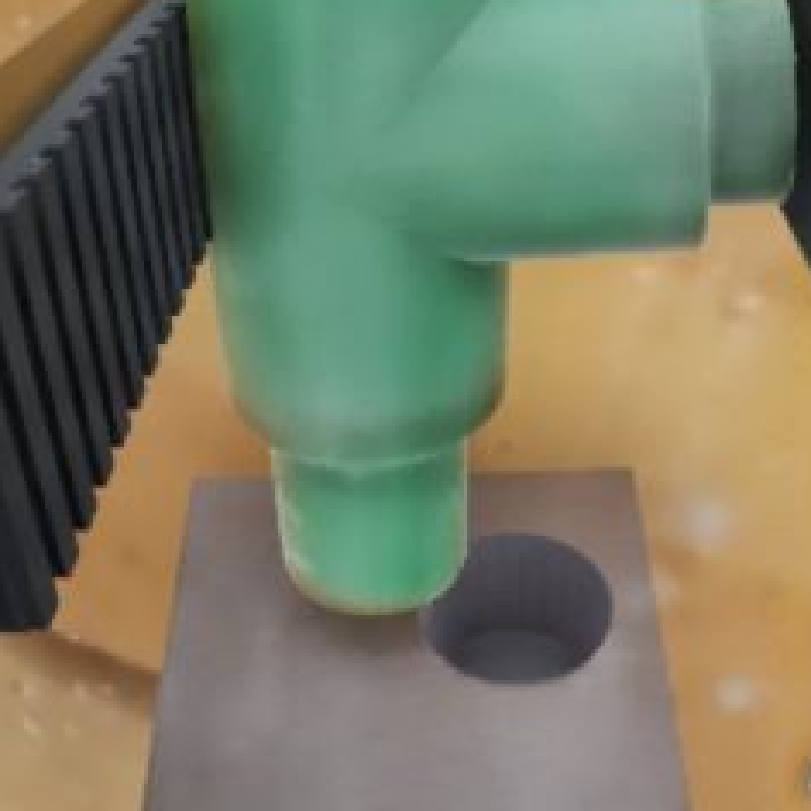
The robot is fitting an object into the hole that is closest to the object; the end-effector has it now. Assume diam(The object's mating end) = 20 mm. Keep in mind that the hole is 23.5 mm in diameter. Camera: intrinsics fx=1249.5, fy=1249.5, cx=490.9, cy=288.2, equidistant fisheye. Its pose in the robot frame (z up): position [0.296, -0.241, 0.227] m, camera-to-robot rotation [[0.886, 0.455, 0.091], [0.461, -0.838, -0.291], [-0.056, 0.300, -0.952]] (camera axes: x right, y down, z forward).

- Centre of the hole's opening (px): (515, 605)
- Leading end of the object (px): (375, 550)
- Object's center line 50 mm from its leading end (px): (350, 134)
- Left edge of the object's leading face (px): (283, 551)
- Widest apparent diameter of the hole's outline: 195 px
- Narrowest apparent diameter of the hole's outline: 151 px
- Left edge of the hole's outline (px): (417, 608)
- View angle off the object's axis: 44.4°
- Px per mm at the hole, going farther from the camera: 6.5
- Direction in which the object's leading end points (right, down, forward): [-0.01, 0.83, 0.56]
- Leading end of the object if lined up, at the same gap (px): (518, 517)
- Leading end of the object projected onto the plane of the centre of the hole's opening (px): (383, 637)

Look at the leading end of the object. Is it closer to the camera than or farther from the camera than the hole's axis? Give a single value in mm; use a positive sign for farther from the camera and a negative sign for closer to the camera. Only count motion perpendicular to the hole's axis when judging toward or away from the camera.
-4.3

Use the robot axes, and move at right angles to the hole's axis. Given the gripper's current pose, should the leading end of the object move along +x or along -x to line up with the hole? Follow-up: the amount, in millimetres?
+x, 12.9 mm

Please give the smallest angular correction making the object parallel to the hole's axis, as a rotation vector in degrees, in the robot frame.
[4, 2, 0]

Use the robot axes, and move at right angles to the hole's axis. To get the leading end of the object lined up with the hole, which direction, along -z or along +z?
-z

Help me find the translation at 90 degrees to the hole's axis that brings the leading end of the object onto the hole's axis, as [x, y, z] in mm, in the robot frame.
[12.9, 8.6, -5.6]

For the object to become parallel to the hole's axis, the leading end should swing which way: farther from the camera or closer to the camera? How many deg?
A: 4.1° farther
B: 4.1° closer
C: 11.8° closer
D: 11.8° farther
A

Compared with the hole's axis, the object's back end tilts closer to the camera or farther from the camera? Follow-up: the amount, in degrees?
Farther, 4.1°

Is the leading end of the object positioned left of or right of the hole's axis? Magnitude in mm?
Left, 15.9 mm

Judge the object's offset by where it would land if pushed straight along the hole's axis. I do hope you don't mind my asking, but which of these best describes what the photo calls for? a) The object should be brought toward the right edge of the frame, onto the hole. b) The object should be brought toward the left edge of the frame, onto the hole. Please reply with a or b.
a

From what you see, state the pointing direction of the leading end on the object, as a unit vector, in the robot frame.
[0.42, -0.86, -0.28]
